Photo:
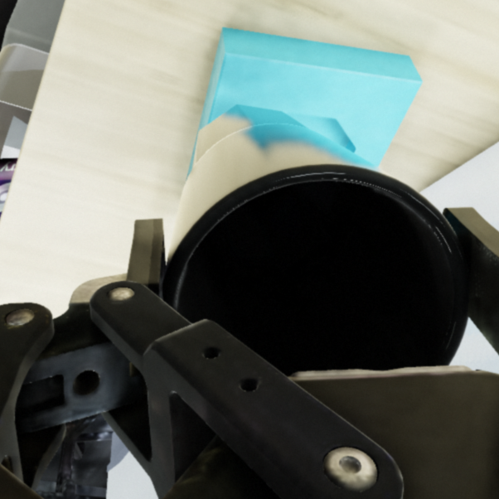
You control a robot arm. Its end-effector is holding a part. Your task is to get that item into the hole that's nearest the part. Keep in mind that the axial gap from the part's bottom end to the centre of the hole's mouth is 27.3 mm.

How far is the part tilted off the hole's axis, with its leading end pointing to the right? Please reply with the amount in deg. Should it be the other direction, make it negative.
-6

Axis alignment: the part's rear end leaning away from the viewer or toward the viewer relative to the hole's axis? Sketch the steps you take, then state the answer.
If it were straight, the part would be seen about 43° from end-on
It's seen about 18° from end-on
Its rear end leans 43 - 18 = 25° toward the viewer, so its leading end points away from the viewer
=> toward

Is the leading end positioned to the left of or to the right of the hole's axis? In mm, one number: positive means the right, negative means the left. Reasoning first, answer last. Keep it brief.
Leading end at (248, 160), hole at (295, 158)
Gap along the axis ≈ 27.3 mm
Pushed straight in, it lands at (243, 123)
Its miss has a component of 44.4 px to the left
Scale that way ≈ 2.0 px/mm
Offset = 44.4 / 2.0 = 22.2 mm
=> -22.2

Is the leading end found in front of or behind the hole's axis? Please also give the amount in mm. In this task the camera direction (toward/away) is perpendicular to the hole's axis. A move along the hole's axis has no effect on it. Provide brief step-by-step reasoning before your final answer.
Leading end at (248, 160), hole at (295, 158)
Gap along the axis ≈ 27.3 mm
Pushed straight in, it lands at (243, 123)
Its miss has a component of 44.3 px toward the viewer
Scale that way ≈ 1.5 px/mm
Offset = 44.3 / 1.5 = 29.5 mm
=> in front, 29.5 mm
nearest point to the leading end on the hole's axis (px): (303, 196)
